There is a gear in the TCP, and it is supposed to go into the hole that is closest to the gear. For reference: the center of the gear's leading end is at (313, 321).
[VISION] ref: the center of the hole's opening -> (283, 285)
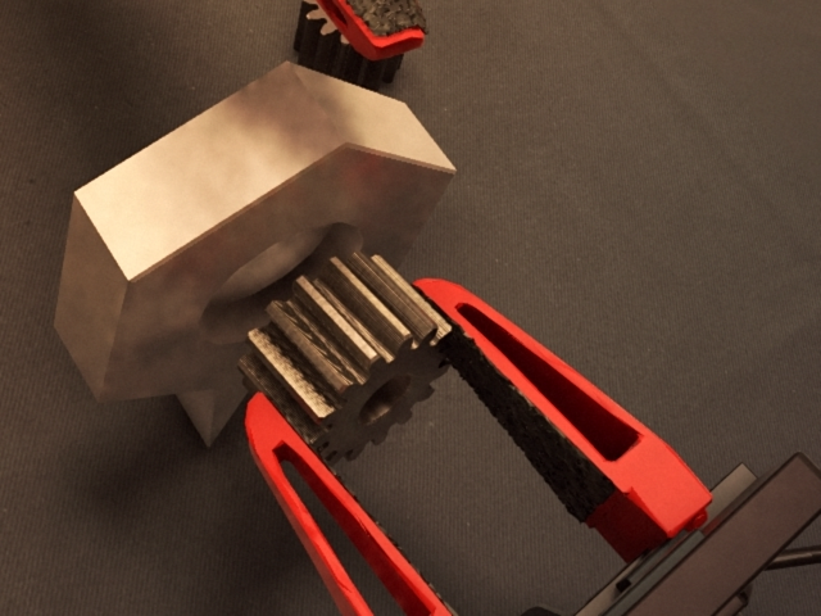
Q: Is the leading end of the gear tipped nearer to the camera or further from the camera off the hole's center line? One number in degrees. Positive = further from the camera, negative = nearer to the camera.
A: 7
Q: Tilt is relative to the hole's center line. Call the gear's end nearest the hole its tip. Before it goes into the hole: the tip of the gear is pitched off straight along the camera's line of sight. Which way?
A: Away from the lens
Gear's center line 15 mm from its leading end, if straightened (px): (349, 374)
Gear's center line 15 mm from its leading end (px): (355, 366)
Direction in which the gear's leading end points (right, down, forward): [-0.65, -0.65, 0.39]
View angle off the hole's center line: 68°
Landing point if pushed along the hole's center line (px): (284, 278)
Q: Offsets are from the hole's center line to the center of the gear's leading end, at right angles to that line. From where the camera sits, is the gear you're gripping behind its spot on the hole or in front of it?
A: In front
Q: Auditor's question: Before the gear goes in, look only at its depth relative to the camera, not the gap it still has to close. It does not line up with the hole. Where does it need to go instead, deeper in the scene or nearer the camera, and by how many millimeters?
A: Deeper in the scene, 3.4 mm
